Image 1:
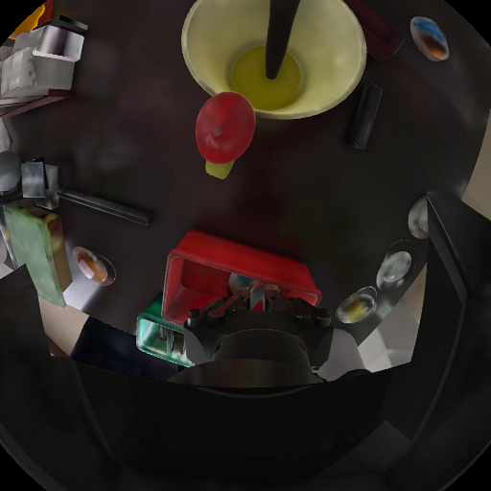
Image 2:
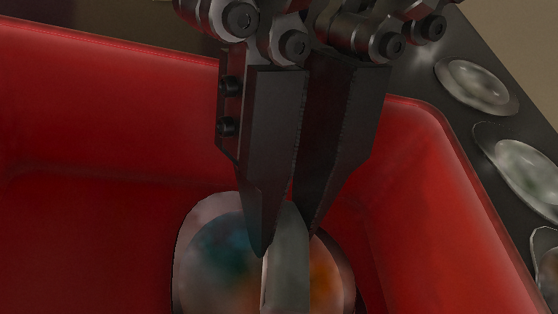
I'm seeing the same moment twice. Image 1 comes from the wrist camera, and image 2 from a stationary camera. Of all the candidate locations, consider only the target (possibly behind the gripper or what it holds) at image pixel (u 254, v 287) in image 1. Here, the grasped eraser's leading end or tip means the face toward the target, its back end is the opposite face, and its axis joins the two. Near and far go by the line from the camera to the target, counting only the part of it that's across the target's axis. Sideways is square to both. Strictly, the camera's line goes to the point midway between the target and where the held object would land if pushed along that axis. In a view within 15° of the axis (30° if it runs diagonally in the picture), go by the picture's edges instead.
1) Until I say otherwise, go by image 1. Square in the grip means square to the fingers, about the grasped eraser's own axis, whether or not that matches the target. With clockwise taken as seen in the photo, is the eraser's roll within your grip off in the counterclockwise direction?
No

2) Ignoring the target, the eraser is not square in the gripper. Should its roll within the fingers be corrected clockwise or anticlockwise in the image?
Anticlockwise

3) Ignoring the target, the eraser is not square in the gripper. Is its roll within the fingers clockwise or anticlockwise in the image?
Clockwise
